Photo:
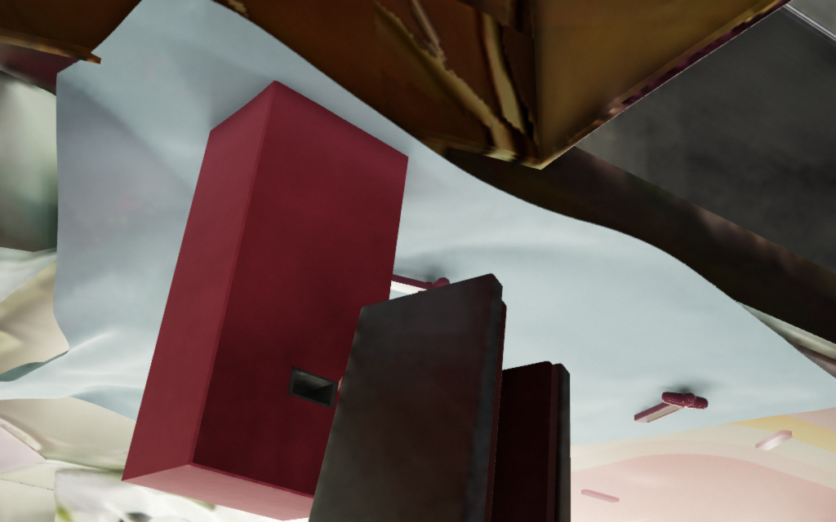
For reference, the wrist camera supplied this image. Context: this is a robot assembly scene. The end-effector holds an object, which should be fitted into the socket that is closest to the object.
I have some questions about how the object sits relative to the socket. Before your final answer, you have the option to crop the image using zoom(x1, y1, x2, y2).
zoom(250, 340, 370, 460)
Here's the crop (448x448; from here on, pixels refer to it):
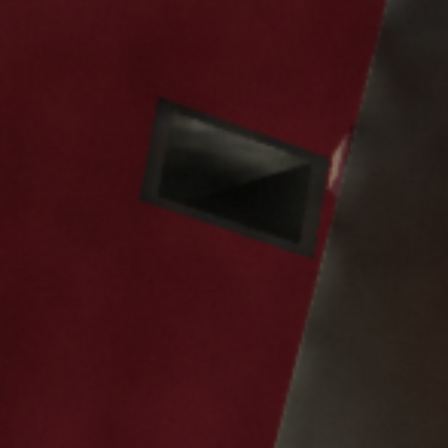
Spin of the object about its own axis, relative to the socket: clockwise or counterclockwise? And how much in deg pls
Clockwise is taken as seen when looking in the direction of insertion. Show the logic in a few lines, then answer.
Across its leading end, its midline runs from (346, 207) to (352, 172)
Matched to the socket, that would run from (349, 209) to (350, 170)
So it's rolled about 11° clockwise
Answer: clockwise, 11°
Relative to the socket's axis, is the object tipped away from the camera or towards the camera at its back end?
away
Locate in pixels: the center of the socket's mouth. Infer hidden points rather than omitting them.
(236, 178)
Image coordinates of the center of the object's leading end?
(349, 189)
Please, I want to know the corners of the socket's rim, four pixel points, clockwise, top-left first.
(172, 111), (312, 161), (299, 244), (157, 196)
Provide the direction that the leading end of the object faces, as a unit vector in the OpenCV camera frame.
[-0.86, 0.28, 0.42]
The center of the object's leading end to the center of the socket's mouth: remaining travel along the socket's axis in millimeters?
8.7 mm
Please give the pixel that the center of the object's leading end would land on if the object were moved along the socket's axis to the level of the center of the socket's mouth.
(247, 219)
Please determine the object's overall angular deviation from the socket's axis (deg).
21°
